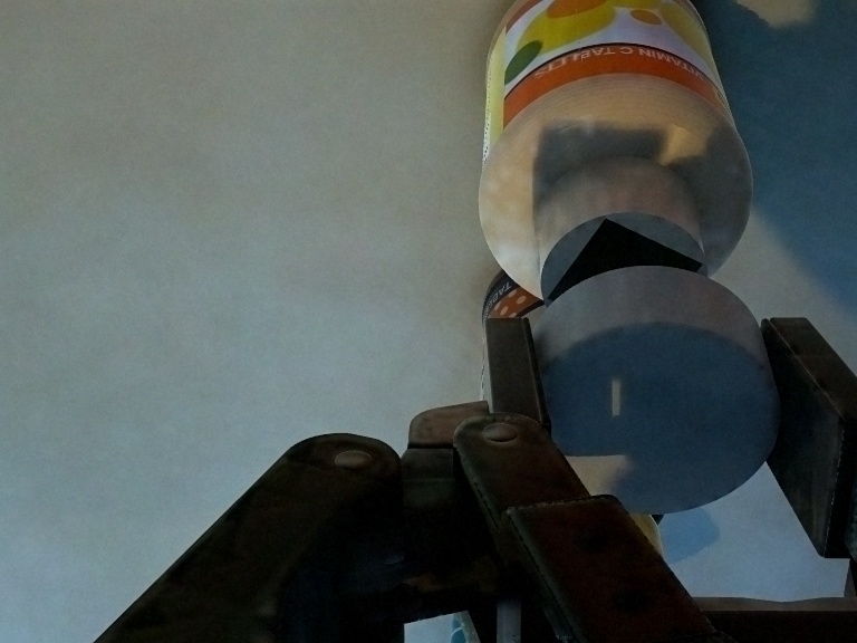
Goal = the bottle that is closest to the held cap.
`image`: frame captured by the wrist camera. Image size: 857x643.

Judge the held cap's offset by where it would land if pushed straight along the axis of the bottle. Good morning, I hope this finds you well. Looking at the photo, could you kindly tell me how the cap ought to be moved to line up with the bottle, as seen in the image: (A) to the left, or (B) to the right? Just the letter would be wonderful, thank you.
A

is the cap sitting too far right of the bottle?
yes

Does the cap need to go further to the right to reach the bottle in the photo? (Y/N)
N

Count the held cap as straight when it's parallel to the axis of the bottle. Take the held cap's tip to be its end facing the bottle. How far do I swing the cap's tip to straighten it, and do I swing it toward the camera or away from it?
4°, toward the camera

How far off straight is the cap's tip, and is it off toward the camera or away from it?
4°, away from the camera

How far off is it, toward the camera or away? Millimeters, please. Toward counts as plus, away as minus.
+1.7 mm

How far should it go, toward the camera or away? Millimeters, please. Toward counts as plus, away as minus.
-1.7 mm

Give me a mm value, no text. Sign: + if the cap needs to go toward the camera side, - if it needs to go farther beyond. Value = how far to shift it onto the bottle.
-1.7
